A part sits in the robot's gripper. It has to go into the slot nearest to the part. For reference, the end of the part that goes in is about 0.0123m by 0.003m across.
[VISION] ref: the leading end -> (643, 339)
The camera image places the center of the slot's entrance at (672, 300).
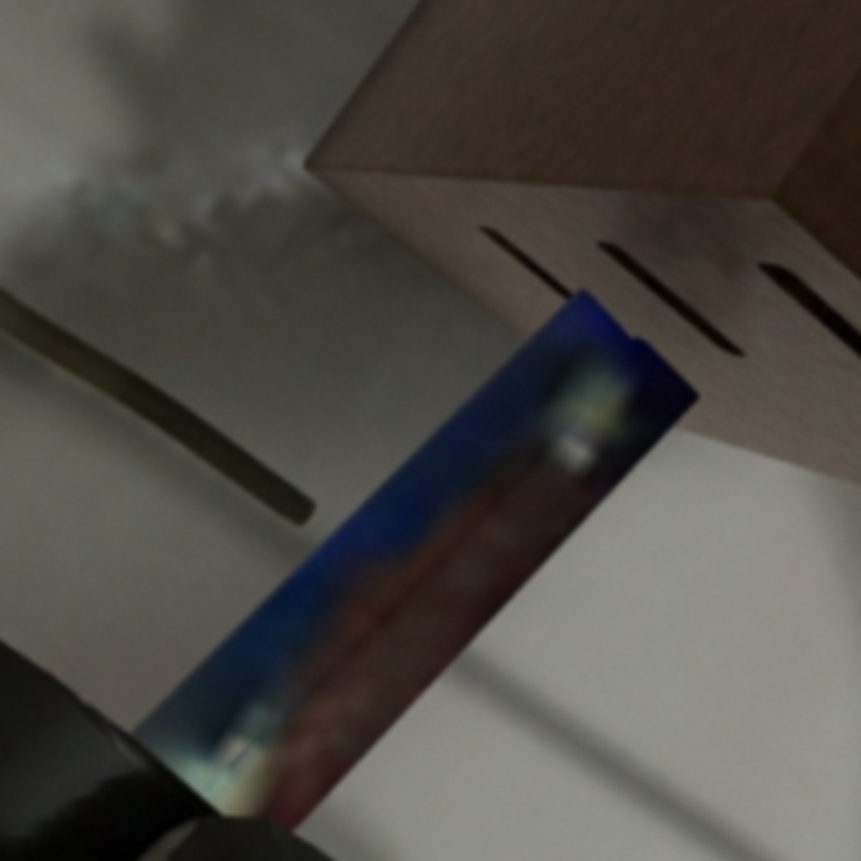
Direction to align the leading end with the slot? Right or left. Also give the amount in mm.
0.1 mm right
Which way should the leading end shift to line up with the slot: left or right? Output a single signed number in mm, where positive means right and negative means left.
0.1
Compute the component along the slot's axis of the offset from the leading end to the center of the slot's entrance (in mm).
2.9
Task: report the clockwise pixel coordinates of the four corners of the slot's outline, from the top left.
(590, 240), (615, 243), (752, 359), (725, 353)
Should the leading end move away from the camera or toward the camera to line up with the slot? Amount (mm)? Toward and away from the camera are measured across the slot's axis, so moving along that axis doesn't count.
2.0 mm toward
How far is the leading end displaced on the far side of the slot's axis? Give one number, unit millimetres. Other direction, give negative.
2.0
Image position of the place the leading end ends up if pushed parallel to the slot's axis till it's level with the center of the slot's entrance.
(667, 304)
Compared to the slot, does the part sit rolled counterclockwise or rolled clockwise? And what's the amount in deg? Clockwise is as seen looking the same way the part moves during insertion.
8 degrees counterclockwise
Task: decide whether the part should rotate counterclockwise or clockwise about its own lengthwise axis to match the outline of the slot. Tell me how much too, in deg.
8 degrees clockwise
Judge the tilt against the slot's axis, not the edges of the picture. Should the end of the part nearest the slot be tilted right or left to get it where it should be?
left
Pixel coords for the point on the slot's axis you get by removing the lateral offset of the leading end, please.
(648, 335)
